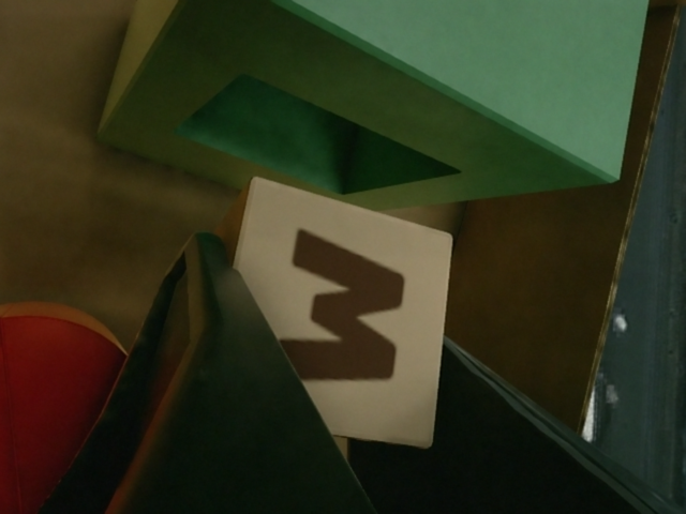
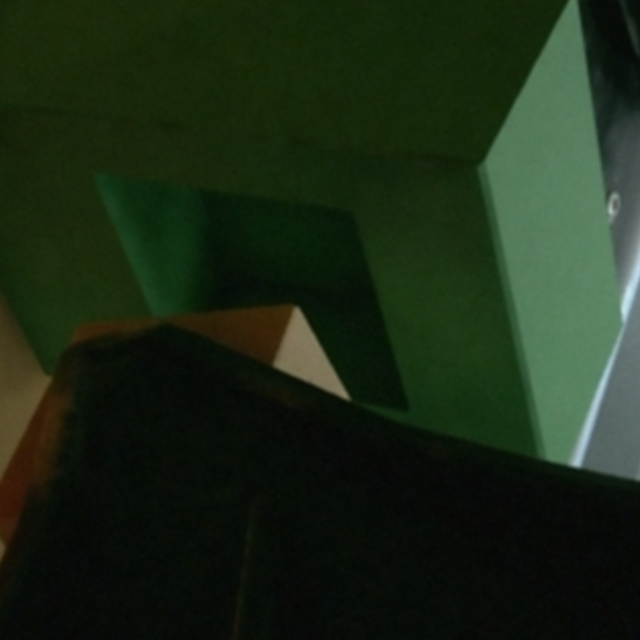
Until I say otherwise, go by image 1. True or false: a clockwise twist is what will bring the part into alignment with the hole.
True
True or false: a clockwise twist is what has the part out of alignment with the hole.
False
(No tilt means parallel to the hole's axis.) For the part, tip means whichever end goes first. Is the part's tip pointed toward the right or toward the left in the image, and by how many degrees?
Toward the left, 3°
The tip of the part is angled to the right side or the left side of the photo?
It is angled to the left side.
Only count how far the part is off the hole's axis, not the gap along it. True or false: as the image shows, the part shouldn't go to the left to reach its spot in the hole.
False
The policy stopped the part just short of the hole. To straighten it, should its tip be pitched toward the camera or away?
Its tip should be pitched toward the camera.
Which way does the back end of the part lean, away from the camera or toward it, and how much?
Toward the camera, 9 degrees.
